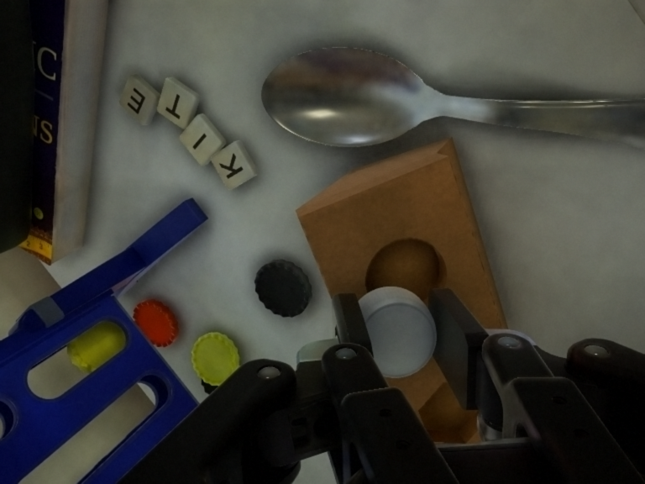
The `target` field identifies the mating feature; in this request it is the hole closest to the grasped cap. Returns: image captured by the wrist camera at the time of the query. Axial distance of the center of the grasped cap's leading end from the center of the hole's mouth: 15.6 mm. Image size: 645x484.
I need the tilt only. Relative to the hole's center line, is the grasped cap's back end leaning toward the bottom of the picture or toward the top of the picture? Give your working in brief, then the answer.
Leading end at (389, 327)
10 mm back along its center line: (395, 337)
If it were straight, that would be at (396, 339)
The difference has a component of 2.5 px toward the top of the picture
At about 2.92 px/mm, that's 2.5 / 2.92 = 0.9 mm
Its back end leans asin(0.9 / 10) = 5° that way, so its leading end points toward the bottom of the picture
Final answer: up

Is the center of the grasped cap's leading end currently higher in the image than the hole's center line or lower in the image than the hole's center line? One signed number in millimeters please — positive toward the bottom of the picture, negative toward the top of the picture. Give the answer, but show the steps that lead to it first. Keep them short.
Leading end at (389, 327), hole at (406, 278)
Gap along the axis ≈ 15.6 mm
Pushed straight in, it lands at (378, 309)
Its miss has a component of 29.9 px toward the bottom of the picture
Scale that way ≈ 2.61 px/mm
Offset = 29.9 / 2.61 = 11.5 mm
Final answer: 11.5
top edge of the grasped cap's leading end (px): (389, 286)
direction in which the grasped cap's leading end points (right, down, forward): [-0.07, -0.16, 0.98]
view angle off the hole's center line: 24 deg
